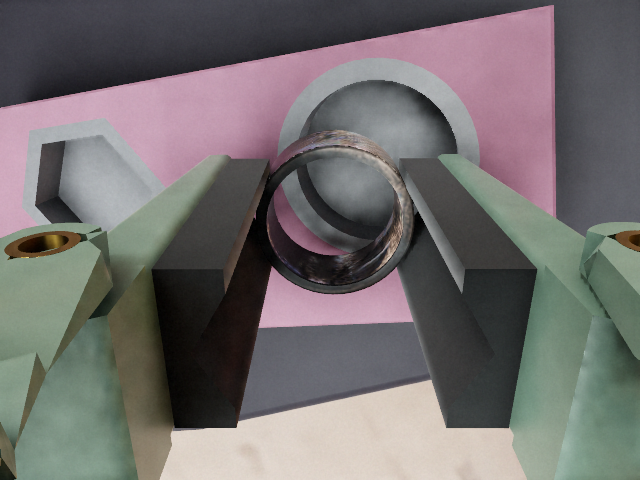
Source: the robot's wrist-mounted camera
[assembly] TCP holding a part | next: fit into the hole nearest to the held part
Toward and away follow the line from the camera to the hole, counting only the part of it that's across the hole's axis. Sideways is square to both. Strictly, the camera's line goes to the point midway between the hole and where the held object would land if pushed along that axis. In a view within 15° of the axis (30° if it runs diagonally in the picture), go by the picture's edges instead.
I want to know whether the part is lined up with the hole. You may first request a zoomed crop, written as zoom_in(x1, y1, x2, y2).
zoom_in(190, 10, 540, 360)
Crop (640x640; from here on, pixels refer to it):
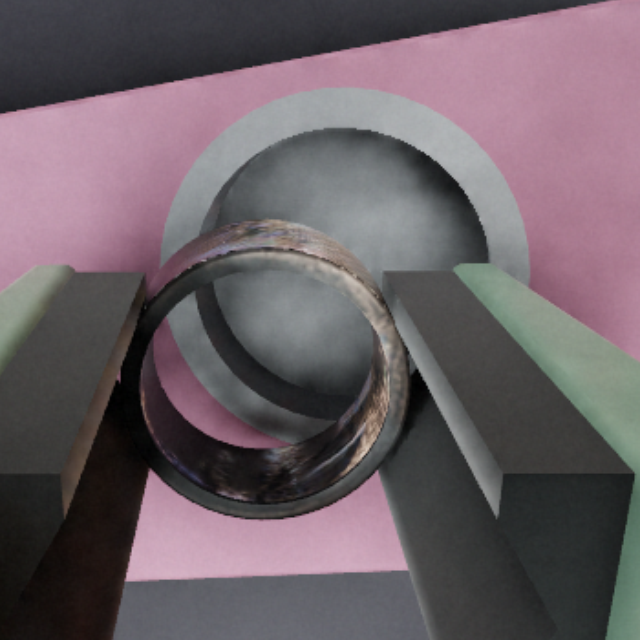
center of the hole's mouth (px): [337, 282]
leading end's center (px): [262, 348]
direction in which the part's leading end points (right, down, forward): [0.01, -0.38, 0.92]
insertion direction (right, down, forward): [0.21, -0.37, 0.91]
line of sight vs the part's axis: 18°

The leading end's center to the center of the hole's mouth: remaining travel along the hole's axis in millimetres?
Hard to tell from nearly end-on: roughly 0 to 7 mm. A look from the side would settle it.
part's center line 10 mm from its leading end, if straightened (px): [245, 376]
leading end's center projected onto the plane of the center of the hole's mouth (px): [268, 339]

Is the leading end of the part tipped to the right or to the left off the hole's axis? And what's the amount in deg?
11° left

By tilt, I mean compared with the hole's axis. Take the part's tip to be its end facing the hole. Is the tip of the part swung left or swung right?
It's swung left.

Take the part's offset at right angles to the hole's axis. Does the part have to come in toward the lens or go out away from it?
in
